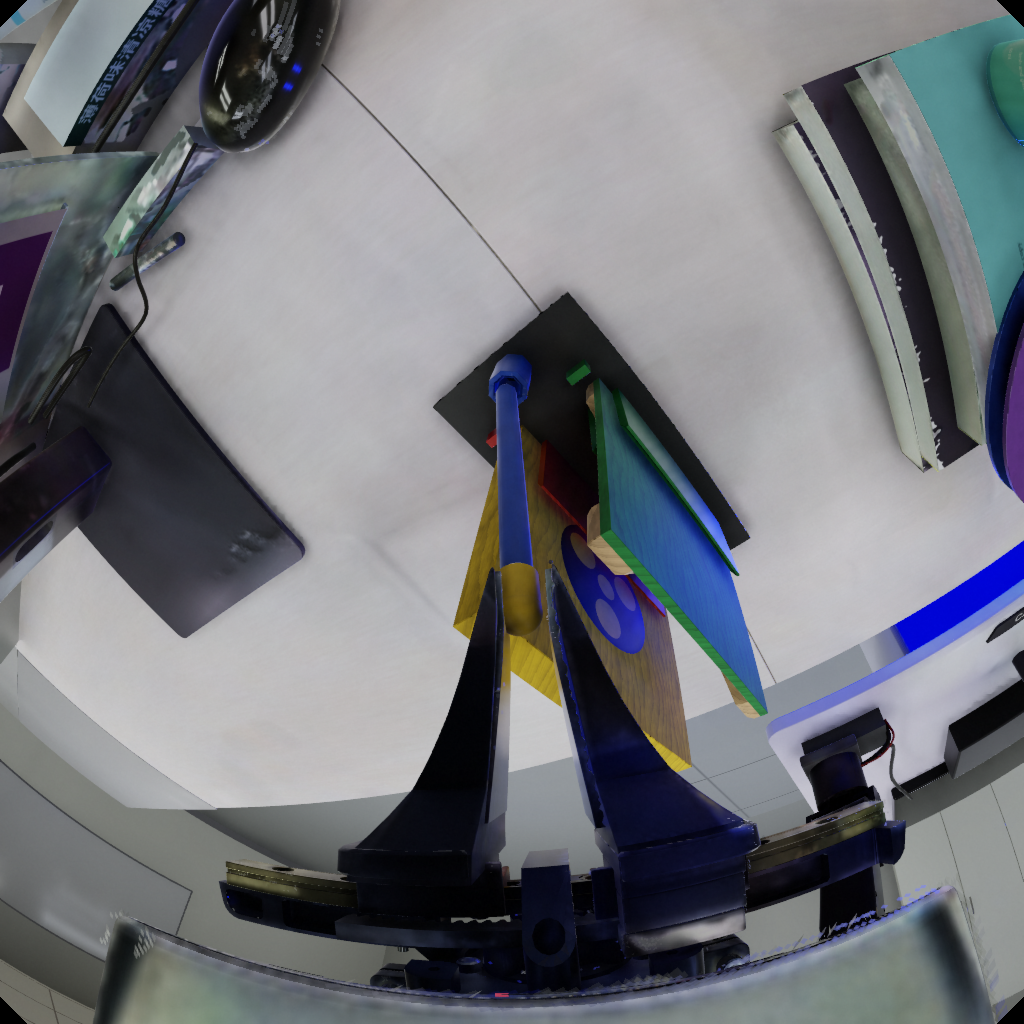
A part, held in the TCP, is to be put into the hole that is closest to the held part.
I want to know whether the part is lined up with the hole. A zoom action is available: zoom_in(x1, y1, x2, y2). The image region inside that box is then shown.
zoom_in(460, 350, 560, 450)
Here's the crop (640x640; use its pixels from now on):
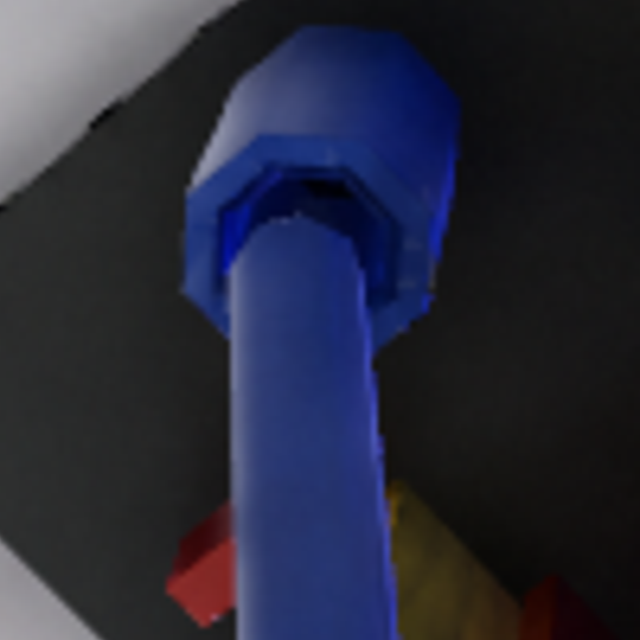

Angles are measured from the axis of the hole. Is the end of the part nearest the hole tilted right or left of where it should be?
left

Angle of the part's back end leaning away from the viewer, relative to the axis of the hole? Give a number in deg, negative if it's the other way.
5

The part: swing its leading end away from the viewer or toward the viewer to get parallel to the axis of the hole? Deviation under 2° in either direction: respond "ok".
Away

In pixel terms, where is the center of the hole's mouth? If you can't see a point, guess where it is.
(307, 253)

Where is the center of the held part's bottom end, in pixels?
(295, 257)

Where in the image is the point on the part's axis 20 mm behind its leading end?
(303, 393)

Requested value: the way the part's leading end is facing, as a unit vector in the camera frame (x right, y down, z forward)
[-0.04, -0.66, 0.75]

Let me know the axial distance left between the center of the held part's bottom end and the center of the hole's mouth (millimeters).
1

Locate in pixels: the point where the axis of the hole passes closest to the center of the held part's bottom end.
(305, 258)

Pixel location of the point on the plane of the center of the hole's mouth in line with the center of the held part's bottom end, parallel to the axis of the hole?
(296, 253)

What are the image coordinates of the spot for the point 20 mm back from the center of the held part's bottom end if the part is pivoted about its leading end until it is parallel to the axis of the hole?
(262, 356)
